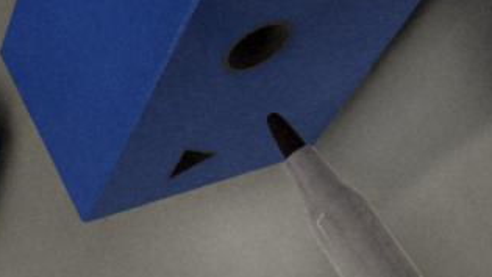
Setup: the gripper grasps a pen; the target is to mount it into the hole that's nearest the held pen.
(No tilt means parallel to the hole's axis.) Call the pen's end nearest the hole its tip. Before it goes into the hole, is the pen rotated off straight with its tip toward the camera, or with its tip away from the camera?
It's rotated with its tip toward the camera.
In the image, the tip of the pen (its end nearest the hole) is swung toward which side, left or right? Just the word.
left
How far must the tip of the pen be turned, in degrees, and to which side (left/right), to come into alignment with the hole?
2 degrees, right
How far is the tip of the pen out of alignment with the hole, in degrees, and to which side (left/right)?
2 degrees, left
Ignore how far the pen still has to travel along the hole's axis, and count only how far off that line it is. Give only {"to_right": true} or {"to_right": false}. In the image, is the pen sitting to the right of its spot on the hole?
{"to_right": false}
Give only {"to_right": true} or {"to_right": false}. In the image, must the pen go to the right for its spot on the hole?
{"to_right": true}
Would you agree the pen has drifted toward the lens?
No
